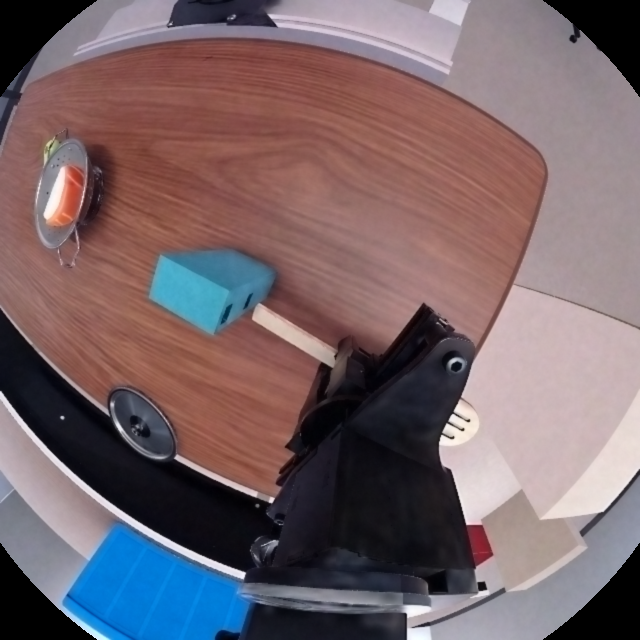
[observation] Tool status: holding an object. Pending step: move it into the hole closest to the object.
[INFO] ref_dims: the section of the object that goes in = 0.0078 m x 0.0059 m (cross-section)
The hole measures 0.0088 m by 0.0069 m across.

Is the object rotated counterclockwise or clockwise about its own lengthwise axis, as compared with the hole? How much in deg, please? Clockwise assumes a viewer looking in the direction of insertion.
Hard to tell from this view: probably between 8° clockwise and 21° counterclockwise. I'd look again from closer, or from another side.
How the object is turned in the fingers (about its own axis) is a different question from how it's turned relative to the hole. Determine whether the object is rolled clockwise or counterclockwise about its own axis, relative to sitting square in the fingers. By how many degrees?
Unclear from this view: probably between 29° clockwise and 1° counterclockwise. I'd look again from closer, or from another side.
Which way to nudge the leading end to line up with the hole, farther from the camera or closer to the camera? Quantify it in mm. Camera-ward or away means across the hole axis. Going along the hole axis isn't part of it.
Hard to tell from this view: probably between 0.0 mm and 10.0 mm farther. I'd look again from closer, or from another side.
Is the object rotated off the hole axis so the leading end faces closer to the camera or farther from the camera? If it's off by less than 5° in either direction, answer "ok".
ok
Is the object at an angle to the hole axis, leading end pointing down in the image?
No
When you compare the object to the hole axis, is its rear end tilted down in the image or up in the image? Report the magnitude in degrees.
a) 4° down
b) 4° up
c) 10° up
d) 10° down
a
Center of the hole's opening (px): [248, 301]
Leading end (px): [254, 310]
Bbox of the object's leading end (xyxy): [249, 302, 259, 317]
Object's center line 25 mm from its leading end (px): [298, 336]
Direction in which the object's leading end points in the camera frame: [-0.86, -0.51, -0.05]
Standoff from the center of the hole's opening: 6.0 mm
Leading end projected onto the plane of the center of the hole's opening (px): [243, 304]
